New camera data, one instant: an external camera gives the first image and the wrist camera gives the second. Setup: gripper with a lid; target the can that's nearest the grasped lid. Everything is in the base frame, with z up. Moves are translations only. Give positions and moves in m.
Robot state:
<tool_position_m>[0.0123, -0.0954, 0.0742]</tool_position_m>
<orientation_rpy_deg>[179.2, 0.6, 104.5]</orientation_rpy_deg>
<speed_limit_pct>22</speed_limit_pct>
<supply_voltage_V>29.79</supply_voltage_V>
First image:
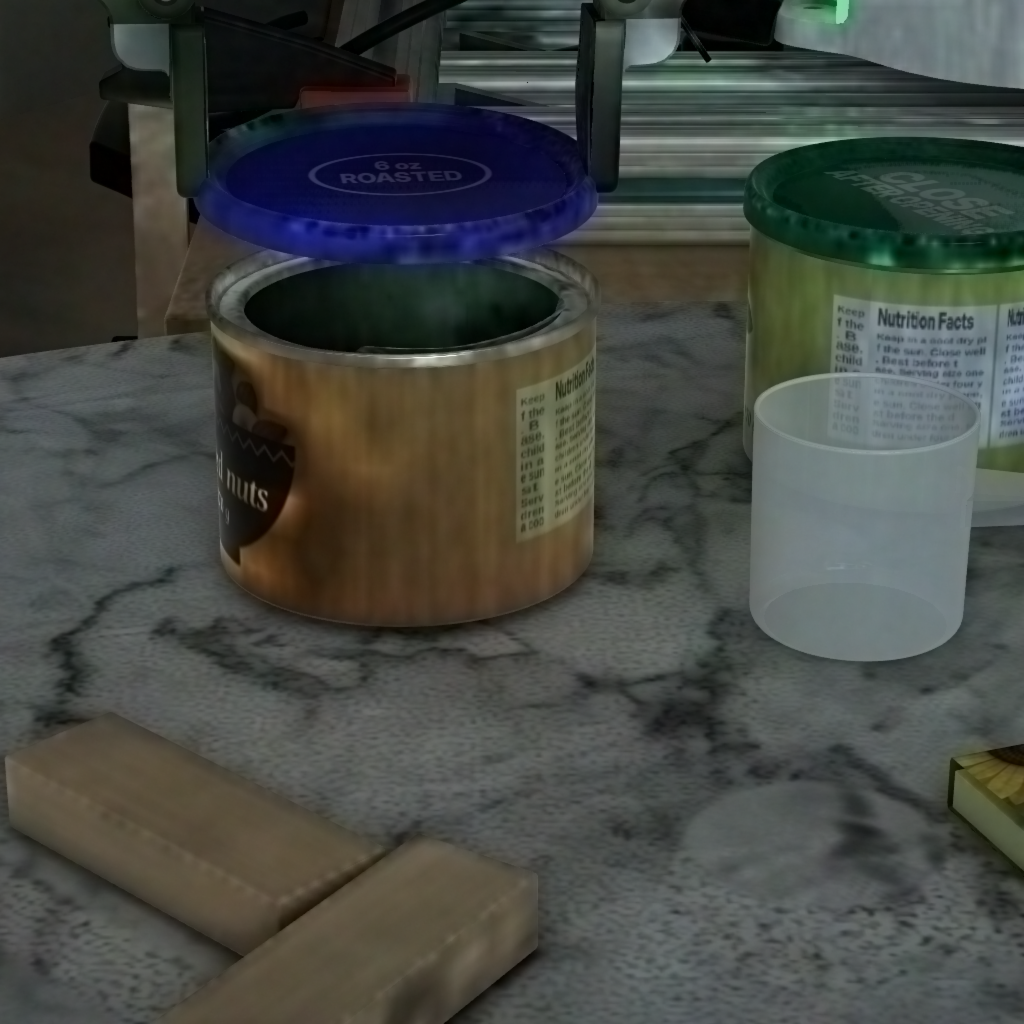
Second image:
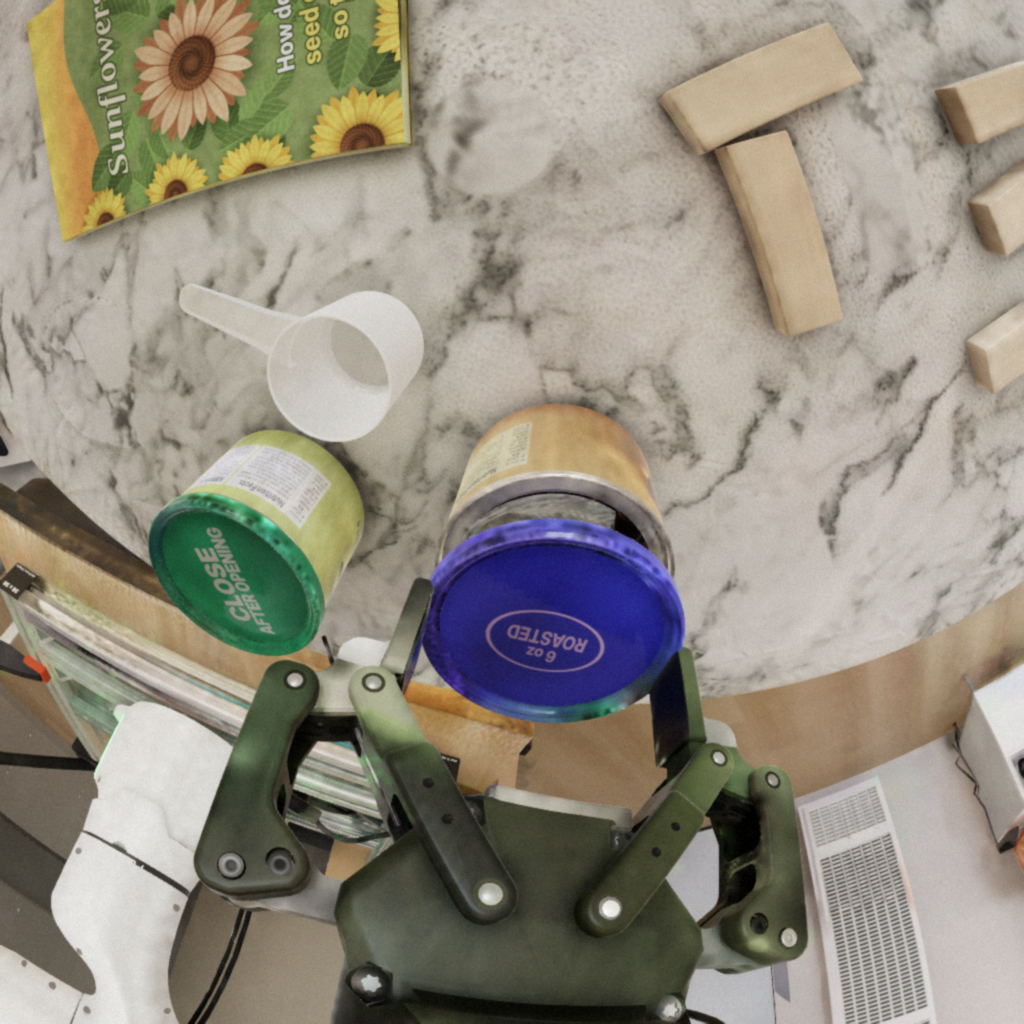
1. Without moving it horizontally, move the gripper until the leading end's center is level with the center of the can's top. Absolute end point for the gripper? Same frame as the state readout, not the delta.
[0.0123, -0.0954, 0.0546]
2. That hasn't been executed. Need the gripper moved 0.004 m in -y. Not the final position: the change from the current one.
[0.0000, -0.0040, 0.0000]
